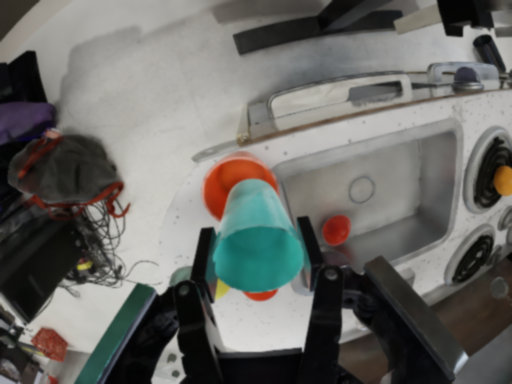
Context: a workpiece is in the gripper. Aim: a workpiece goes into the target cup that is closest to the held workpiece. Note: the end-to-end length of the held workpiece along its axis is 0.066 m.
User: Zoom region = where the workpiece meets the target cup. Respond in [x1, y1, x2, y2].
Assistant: [200, 100, 380, 280]
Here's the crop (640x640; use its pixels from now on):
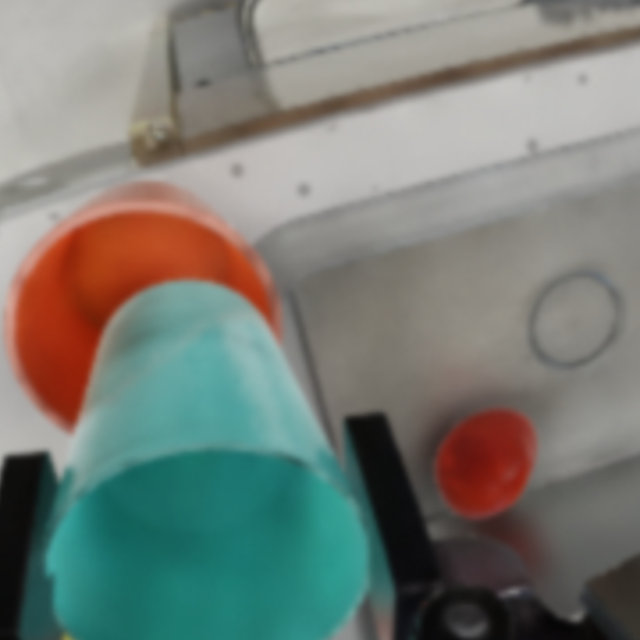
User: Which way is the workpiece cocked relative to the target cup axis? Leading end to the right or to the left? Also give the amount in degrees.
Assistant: left, 0.9 degrees
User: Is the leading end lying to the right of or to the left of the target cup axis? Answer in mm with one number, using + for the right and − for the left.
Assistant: 9.0
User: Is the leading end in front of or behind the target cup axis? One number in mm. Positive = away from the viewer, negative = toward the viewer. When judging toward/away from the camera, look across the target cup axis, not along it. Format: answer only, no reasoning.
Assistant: 4.7
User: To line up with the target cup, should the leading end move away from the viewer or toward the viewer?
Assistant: toward
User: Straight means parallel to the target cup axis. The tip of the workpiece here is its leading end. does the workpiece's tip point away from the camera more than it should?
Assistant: no
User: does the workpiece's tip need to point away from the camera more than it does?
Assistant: yes
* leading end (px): [186, 358]
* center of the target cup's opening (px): [142, 336]
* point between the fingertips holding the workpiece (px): [200, 460]
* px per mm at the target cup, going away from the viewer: 4.4
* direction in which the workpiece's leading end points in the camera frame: [-0.06, -0.45, 0.89]
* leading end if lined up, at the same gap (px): [142, 339]
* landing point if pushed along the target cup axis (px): [186, 356]
